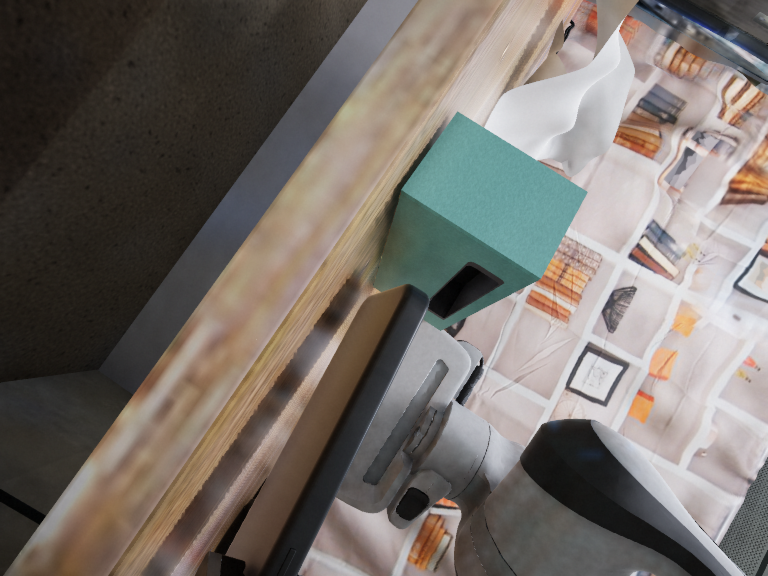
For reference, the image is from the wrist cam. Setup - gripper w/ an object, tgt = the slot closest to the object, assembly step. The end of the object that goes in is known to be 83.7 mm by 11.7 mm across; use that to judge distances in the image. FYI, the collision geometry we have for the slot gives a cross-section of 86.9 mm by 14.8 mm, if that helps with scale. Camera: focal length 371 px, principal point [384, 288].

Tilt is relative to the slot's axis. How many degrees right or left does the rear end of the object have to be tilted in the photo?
5° left.
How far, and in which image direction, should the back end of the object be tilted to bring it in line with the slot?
5° to the left
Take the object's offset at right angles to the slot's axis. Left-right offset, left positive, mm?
26.4 mm
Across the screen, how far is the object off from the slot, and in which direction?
26.4 mm to the left
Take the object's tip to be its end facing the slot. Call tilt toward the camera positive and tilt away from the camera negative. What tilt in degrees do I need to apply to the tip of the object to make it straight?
-2°
